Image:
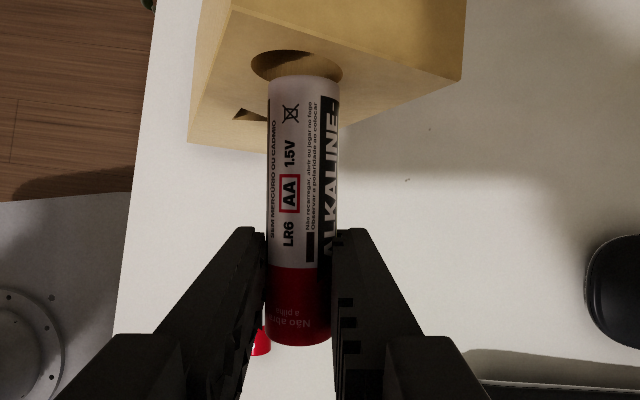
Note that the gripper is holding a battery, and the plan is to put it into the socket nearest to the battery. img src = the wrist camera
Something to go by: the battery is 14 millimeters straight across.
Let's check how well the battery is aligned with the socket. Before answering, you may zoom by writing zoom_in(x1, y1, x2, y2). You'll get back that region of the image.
zoom_in(80, 0, 460, 380)
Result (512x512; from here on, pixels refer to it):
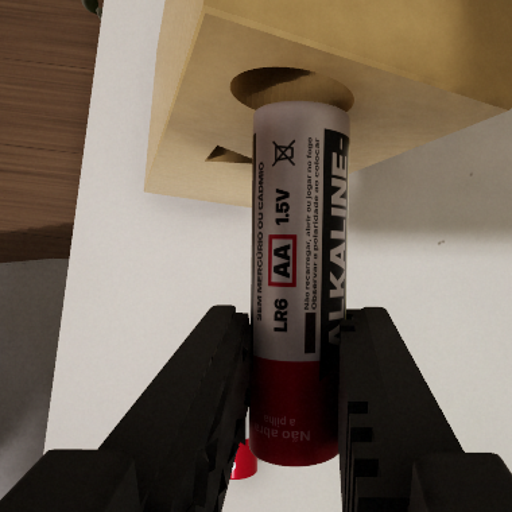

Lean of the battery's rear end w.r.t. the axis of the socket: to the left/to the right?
Right

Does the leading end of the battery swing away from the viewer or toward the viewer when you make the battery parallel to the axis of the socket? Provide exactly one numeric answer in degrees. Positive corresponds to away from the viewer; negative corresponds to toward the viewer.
3
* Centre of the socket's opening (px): (292, 97)
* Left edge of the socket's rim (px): (230, 89)
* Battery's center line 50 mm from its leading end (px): (296, 453)
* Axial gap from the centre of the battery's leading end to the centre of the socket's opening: 2.4 mm
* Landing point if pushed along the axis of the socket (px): (303, 97)
